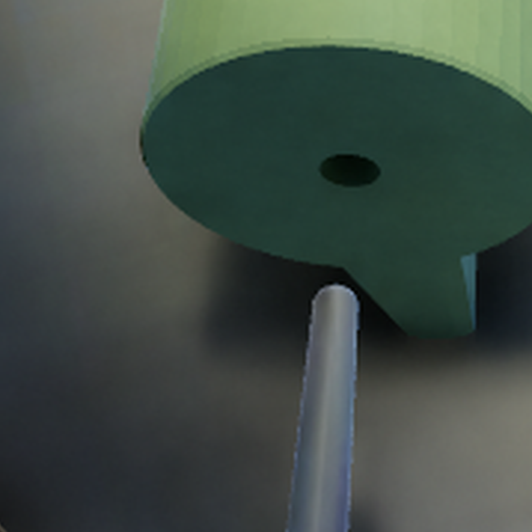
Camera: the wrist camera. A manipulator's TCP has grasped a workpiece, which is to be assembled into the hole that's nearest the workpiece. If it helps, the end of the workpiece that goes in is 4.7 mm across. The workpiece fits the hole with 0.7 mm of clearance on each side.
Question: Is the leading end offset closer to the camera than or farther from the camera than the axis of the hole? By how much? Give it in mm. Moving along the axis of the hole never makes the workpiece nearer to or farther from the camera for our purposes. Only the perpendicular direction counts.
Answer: 9 mm closer
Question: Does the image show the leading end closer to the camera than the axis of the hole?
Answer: yes
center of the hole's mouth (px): (349, 170)
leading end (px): (336, 288)
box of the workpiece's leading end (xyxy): [314, 278, 359, 297]
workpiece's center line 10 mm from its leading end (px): (328, 394)
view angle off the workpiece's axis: 65°
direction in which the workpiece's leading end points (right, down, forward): [0.07, -0.86, 0.50]
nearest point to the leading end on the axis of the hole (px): (336, 332)
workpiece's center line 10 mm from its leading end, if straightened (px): (328, 392)
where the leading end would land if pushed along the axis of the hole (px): (351, 120)
